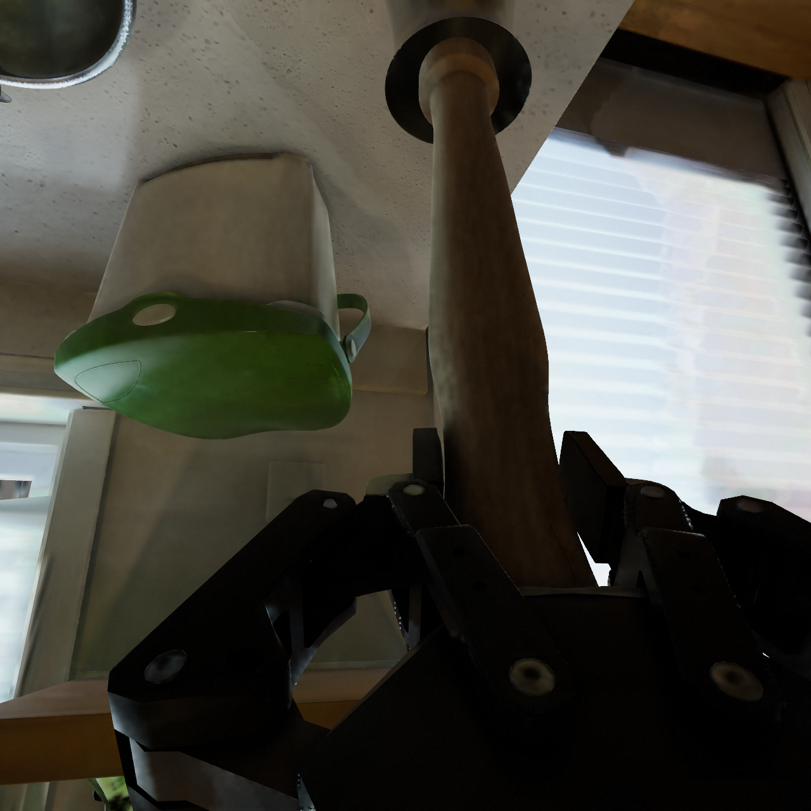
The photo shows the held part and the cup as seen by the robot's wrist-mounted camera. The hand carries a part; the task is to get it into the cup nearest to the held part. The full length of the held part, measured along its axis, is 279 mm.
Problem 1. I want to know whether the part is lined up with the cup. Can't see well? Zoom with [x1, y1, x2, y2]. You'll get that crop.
[190, 10, 630, 450]
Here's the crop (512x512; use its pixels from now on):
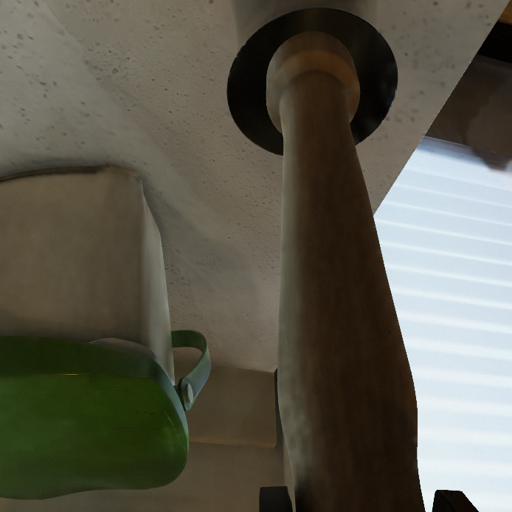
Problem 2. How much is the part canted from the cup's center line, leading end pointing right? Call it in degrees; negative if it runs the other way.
-1.1
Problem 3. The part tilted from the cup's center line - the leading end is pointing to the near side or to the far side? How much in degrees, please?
13.8° to the far side
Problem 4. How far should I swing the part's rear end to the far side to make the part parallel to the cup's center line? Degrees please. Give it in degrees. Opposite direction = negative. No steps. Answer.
+13.8
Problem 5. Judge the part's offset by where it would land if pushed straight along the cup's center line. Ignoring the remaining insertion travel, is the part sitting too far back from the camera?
No.
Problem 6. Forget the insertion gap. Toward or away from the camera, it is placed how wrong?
Too much toward the camera
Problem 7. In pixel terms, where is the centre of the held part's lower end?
(310, 78)
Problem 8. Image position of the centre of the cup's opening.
(312, 91)
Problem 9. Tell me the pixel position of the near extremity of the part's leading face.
(306, 29)
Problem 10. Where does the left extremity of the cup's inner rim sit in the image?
(230, 102)
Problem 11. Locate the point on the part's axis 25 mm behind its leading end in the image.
(313, 107)
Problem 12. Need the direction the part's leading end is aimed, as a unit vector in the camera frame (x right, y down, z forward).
[0.00, -0.82, 0.57]
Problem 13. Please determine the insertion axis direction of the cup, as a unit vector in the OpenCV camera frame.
[-0.01, -0.94, 0.35]
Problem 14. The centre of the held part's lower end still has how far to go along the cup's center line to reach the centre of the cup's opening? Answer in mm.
10 mm
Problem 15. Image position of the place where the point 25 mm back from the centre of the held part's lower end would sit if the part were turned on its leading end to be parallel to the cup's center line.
(313, 120)
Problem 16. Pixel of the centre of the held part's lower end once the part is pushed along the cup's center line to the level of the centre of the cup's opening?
(309, 61)
